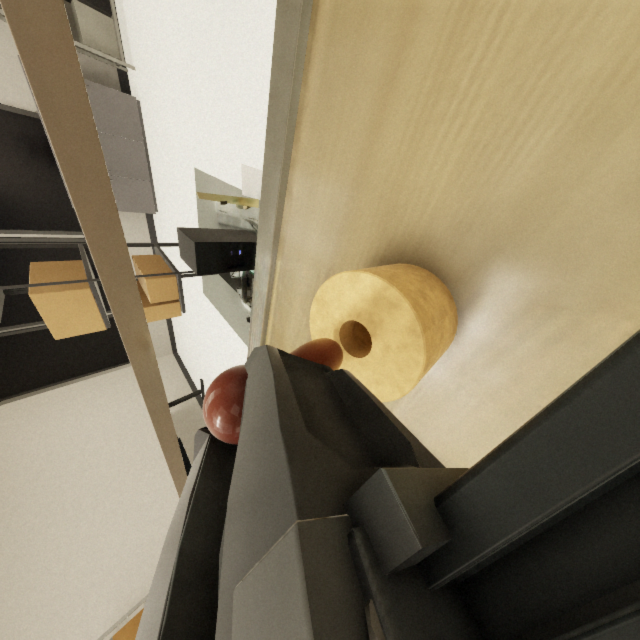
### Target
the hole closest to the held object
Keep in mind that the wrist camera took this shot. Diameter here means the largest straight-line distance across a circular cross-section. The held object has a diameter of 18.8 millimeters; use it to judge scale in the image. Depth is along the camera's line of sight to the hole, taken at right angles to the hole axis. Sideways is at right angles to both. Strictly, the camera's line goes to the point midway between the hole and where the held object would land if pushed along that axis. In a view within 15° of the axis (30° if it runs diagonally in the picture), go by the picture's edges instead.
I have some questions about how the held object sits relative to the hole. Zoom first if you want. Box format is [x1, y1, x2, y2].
[280, 280, 390, 390]
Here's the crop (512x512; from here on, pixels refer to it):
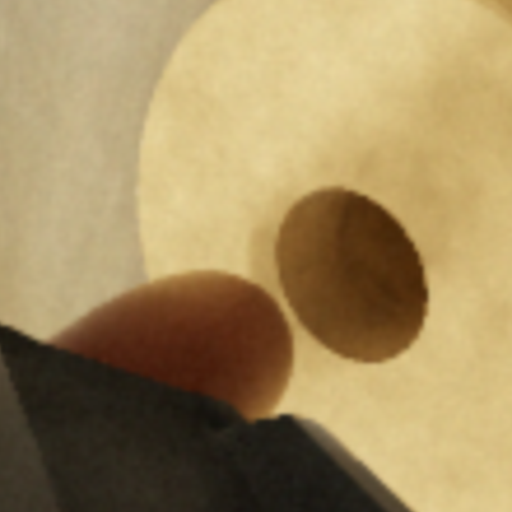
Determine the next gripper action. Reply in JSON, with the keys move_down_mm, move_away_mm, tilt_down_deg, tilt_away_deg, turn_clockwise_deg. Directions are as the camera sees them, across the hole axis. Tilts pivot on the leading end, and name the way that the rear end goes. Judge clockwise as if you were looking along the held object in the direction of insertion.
{"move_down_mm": -0.5, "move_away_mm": -12.1, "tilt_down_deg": -1, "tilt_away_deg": 27, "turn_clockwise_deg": 0}
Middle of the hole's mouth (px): [347, 276]
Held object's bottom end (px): [225, 344]
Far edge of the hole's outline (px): [289, 306]
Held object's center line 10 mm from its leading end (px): [193, 362]
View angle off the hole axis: 41°
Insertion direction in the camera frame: [0.70, -0.25, 0.67]
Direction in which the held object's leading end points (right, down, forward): [0.37, -0.04, 0.93]
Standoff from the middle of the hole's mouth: 10.0 mm
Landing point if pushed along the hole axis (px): [281, 315]
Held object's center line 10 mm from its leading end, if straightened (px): [162, 378]
